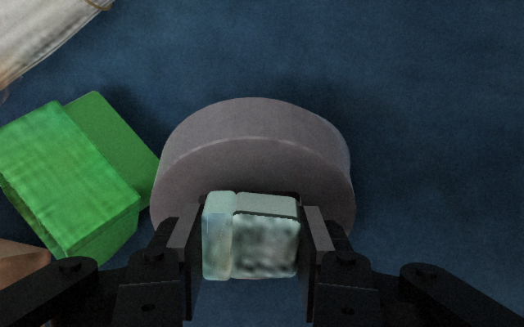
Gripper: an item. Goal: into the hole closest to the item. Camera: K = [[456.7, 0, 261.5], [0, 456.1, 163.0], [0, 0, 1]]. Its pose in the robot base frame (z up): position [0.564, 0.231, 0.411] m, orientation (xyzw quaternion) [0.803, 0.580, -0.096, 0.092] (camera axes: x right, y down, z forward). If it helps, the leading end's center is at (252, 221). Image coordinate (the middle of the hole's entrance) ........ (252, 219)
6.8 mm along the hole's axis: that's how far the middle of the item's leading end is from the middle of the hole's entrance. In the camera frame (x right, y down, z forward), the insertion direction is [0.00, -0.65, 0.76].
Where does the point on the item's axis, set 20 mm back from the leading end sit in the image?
(251, 249)
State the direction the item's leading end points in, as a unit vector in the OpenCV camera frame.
[-0.01, -0.32, 0.95]
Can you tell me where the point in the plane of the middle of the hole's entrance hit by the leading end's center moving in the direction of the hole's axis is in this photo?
(252, 208)
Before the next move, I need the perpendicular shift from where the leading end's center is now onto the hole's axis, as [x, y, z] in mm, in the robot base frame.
[4.1, -2.3, -3.5]
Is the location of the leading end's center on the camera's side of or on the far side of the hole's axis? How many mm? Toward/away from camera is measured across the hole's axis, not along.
camera's side, 5.9 mm
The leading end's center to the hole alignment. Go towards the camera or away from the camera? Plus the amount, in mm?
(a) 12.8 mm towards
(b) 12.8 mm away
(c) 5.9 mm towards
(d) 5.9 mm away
d
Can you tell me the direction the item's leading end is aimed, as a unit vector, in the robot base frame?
[-0.35, -0.16, -0.92]
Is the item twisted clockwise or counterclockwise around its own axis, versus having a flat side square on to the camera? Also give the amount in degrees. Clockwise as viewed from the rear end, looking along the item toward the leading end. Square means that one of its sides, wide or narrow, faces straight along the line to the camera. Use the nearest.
clockwise, 1°
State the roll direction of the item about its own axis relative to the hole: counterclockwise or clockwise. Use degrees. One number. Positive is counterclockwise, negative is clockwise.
-8
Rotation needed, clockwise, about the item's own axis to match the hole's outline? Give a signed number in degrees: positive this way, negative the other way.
-8
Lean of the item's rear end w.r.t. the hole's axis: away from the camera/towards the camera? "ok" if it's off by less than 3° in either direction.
towards
